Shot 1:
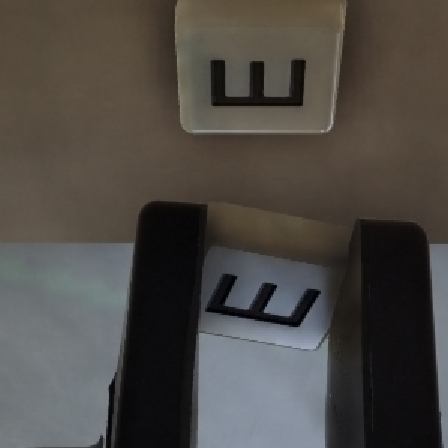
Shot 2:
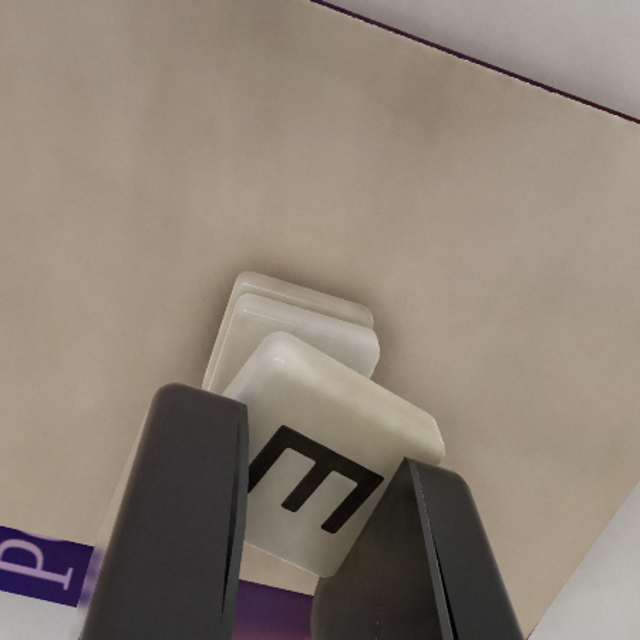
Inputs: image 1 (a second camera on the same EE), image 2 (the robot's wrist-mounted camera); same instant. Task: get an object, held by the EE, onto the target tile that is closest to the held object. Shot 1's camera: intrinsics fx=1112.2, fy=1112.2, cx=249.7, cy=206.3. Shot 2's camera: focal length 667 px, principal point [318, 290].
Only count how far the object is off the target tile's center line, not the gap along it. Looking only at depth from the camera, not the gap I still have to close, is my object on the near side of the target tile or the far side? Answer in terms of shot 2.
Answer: It's on the near side.
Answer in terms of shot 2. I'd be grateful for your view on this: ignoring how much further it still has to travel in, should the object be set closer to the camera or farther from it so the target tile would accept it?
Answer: farther
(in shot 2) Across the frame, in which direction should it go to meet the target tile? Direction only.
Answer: left
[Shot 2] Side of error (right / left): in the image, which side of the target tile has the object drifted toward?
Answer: Right
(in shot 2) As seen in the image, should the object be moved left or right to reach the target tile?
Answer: Left
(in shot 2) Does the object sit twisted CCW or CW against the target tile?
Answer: It sits twisted 16° CW.
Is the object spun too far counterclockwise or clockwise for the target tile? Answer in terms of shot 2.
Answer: Clockwise
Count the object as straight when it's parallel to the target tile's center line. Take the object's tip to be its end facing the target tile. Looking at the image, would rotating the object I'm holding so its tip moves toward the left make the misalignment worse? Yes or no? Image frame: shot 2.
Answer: Yes
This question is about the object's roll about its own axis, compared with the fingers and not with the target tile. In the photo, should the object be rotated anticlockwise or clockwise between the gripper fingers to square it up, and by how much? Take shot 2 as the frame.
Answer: It should be rotated 12° anticlockwise between the fingers.
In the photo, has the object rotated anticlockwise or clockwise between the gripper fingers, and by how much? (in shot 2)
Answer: It has rotated 12° clockwise between the fingers.
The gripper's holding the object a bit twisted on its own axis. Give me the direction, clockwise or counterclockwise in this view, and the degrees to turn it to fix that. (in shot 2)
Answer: Counterclockwise, 12°
